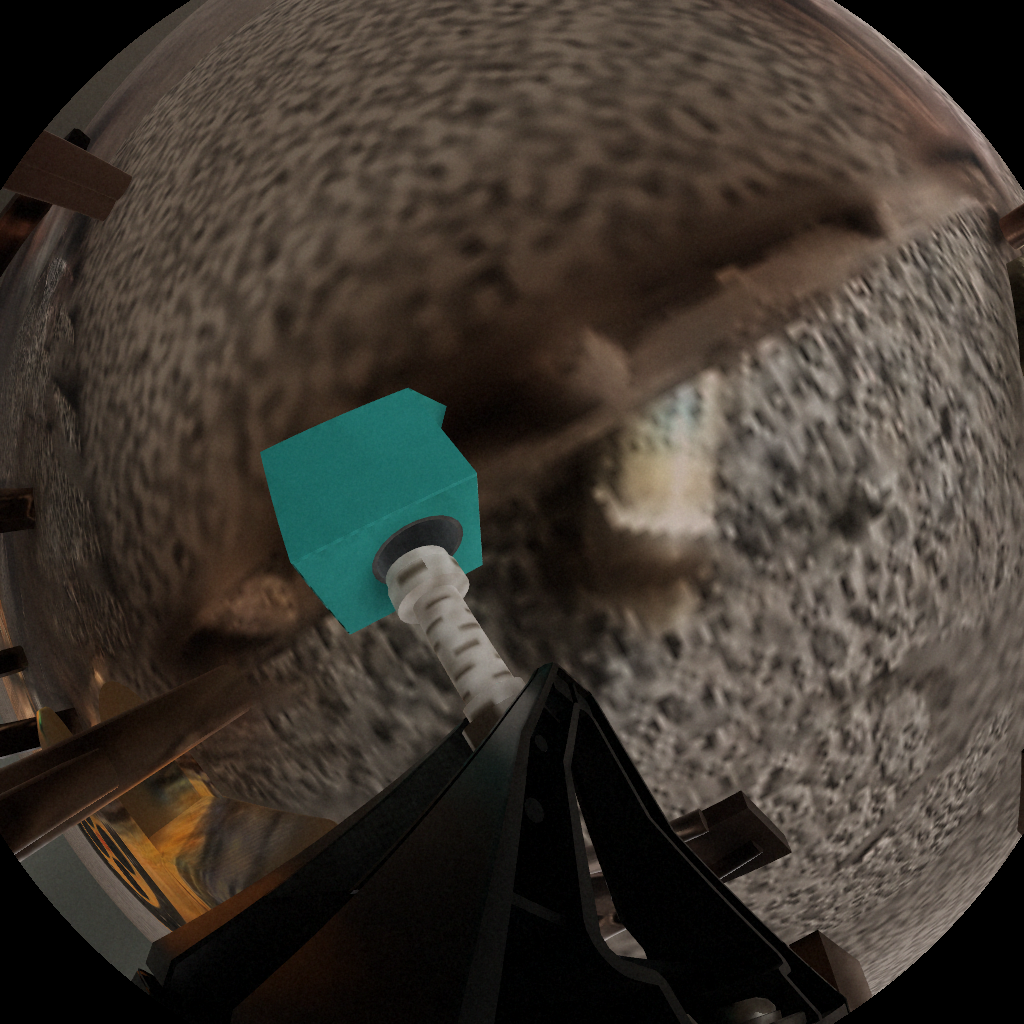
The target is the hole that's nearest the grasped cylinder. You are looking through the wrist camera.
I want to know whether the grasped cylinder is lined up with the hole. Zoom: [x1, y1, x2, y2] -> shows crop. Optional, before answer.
[280, 490, 600, 810]
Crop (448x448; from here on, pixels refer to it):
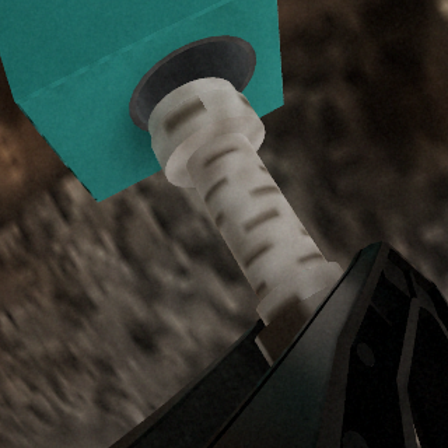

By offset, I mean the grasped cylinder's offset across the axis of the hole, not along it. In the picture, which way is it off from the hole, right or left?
left

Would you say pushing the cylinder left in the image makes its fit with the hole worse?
Yes

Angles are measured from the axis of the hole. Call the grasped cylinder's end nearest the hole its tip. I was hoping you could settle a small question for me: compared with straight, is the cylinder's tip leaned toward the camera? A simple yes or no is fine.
No

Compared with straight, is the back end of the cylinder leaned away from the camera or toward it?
Toward the camera

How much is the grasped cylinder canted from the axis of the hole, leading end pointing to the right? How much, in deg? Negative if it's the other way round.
1

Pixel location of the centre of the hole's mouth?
(194, 87)

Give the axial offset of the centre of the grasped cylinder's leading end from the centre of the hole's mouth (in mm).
4

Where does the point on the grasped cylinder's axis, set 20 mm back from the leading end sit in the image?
(244, 201)

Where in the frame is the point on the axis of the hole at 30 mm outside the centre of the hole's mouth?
(280, 224)

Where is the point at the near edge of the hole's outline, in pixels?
(176, 54)

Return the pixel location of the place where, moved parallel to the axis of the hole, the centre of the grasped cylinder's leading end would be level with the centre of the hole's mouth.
(180, 91)

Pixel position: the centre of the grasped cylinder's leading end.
(191, 109)

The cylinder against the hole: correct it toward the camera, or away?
away

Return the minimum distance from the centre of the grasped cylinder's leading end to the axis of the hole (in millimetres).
3

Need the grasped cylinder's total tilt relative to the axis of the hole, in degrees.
3
